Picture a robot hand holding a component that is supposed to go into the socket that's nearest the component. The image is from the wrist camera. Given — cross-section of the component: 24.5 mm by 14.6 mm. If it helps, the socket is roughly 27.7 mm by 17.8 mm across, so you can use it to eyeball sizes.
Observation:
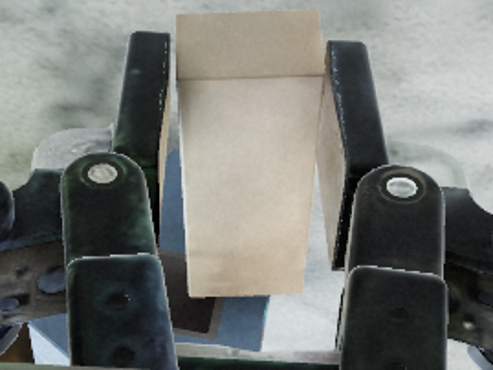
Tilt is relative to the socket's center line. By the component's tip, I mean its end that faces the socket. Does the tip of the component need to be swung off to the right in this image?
No.
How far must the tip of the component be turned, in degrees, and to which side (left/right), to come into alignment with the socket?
3 degrees, left
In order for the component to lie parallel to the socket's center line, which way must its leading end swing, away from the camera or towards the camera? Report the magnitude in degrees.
towards, 1°
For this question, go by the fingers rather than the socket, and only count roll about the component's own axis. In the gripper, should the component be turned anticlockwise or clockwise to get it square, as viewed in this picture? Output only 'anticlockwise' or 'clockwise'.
clockwise
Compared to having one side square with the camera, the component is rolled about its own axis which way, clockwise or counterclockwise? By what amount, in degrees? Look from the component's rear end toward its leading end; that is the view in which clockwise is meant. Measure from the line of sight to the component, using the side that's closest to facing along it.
counterclockwise, 4°
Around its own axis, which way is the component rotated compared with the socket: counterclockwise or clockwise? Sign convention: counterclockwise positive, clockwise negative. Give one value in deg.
13
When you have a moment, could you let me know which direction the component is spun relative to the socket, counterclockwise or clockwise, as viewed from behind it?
Counterclockwise
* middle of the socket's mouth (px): [155, 287]
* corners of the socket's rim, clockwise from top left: [105, 243], [222, 266], [207, 334], [86, 310]
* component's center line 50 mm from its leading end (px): [246, 132]
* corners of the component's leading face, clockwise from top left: [187, 240], [297, 237], [302, 295], [188, 298]
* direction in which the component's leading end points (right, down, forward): [0.04, 0.56, 0.83]
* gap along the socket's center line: 10.6 mm
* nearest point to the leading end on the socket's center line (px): [155, 264]
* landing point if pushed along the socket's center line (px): [241, 291]
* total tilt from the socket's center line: 3°
